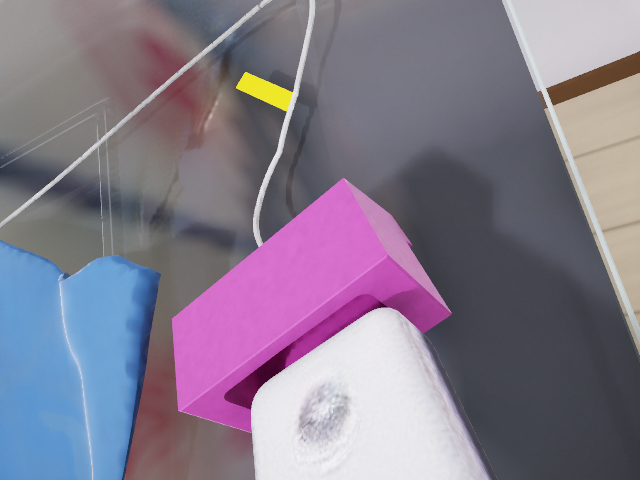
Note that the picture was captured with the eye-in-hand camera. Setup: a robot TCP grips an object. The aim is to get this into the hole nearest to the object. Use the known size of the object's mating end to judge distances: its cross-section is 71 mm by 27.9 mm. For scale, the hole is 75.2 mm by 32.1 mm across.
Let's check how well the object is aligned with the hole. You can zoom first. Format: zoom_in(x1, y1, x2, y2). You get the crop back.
zoom_in(170, 140, 510, 480)
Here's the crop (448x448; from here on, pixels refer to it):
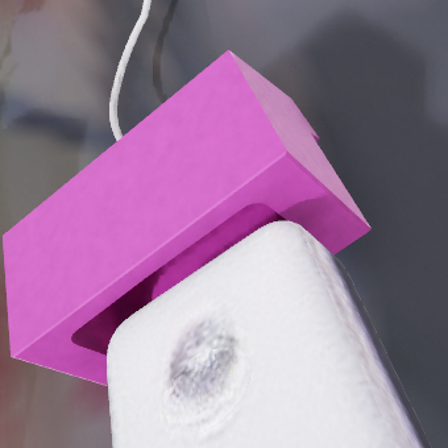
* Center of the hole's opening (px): (187, 289)
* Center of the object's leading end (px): (216, 286)
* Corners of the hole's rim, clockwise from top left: (61, 339), (256, 196), (311, 239), (131, 364)
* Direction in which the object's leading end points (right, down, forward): [-0.19, -0.60, 0.78]
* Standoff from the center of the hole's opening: 5.3 mm
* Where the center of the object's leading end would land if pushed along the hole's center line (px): (210, 272)
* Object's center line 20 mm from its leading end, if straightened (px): (238, 347)
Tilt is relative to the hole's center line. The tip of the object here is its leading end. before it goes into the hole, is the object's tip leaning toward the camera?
no
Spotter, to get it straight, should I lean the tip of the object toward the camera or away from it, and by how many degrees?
Toward the camera, 5°
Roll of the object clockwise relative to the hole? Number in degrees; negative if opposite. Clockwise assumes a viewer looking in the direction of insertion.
0
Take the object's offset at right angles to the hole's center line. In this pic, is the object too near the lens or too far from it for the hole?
Too near
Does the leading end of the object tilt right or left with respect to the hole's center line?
Right
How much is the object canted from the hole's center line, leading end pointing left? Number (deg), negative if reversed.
-5
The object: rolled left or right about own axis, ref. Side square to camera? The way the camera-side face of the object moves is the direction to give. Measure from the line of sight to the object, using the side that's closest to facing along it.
Left
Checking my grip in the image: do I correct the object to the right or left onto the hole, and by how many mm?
Left, 8.4 mm
